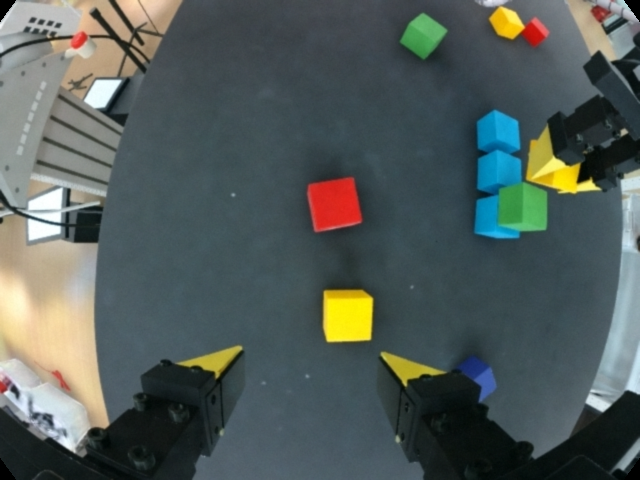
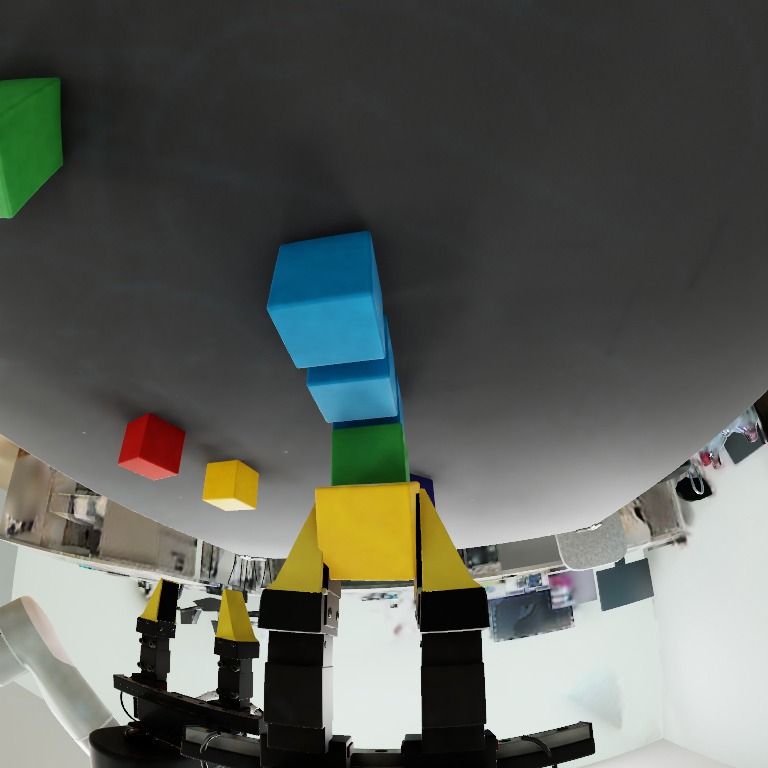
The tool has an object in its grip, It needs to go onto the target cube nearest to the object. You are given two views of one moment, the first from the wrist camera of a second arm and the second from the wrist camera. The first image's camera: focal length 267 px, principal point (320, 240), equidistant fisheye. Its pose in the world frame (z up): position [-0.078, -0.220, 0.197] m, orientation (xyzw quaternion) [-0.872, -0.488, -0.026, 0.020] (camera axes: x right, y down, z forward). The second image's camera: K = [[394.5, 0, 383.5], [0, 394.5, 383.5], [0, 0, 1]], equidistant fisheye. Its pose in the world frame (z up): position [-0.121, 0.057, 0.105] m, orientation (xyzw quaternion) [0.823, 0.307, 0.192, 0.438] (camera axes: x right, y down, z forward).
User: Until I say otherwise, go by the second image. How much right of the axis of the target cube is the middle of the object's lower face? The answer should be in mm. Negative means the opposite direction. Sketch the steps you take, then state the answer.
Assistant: Leading end at (371, 484), target cube at (355, 402)
Gap along the axis ≈ 32.7 mm
Pushed straight on, it lands at (368, 401)
Its miss has a component of 13.3 px right
Scale that way ≈ 2.65 px/mm
Offset = 13.3 / 2.65 = 5.0 mm
Final answer: +5.0

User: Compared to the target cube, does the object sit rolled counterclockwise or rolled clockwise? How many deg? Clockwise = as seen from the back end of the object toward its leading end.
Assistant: 5 deg counterclockwise

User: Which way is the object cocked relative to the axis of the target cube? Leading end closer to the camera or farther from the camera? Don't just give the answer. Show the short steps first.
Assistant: If it were straight, the object would be seen about 72° from end-on
It's seen about 91° from end-on
Its back end leans 91 - 72 = 19° farther from the camera, so its leading end points closer to the camera
Final answer: closer

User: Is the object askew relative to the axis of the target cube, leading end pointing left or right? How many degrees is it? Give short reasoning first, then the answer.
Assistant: Leading end at (371, 484)
20 mm back along its center line: (374, 542)
If it were straight, that would be at (373, 542)
The difference has a component of 1.5 px right
At about 3.03 px/mm, that's 1.5 / 3.03 = 0.5 mm
Its back end leans asin(0.5 / 20) = 1° that way, so its leading end points left
Final answer: 1 deg left
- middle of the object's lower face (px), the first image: (541, 164)
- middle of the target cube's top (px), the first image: (510, 170)
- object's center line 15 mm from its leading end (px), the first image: (554, 166)
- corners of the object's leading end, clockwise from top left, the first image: (530, 140), (554, 149), (549, 186), (525, 179)
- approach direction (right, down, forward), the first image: [-0.07, 0.01, 1.00]
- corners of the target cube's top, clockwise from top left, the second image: (305, 385), (390, 375), (398, 417), (326, 423)
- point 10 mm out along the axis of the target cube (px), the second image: (355, 426)
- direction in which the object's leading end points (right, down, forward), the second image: [-0.06, -0.97, 0.23]
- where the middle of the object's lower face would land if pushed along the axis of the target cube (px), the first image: (514, 172)

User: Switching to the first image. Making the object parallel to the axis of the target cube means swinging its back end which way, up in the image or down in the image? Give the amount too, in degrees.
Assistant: 16 deg up
